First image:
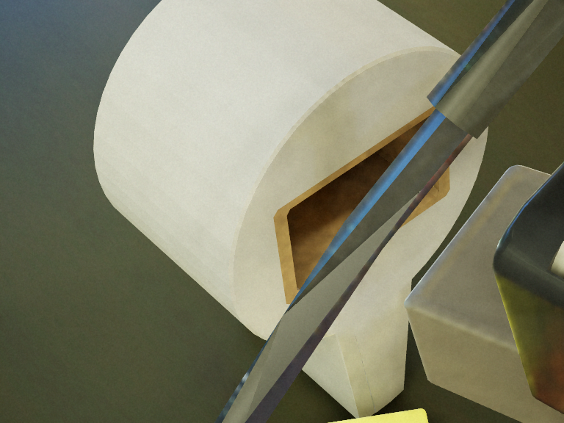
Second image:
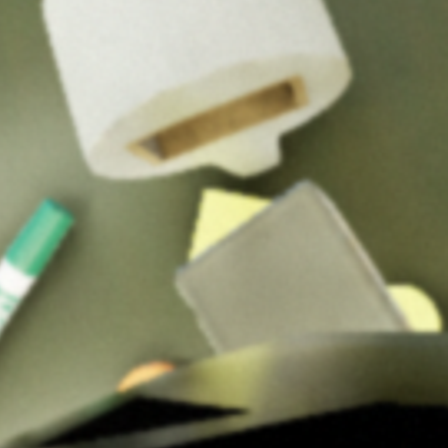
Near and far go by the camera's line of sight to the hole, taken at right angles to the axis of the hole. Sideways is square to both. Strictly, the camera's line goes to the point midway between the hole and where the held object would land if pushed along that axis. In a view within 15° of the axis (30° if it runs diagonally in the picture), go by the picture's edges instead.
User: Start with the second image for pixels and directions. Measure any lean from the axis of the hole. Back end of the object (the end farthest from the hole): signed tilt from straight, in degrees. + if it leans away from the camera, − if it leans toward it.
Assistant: -10°
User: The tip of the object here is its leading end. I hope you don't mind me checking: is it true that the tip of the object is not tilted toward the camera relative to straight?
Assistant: Yes
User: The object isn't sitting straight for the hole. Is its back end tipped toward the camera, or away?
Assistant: Toward
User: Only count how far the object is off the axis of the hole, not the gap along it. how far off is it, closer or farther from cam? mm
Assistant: closer, 5.9 mm
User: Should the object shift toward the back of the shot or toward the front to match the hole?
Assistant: Toward the back
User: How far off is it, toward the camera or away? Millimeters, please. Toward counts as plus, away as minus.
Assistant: +5.9 mm
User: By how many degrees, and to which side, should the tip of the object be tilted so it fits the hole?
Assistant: 12° to the right
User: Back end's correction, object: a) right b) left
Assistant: b
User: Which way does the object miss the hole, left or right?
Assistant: left
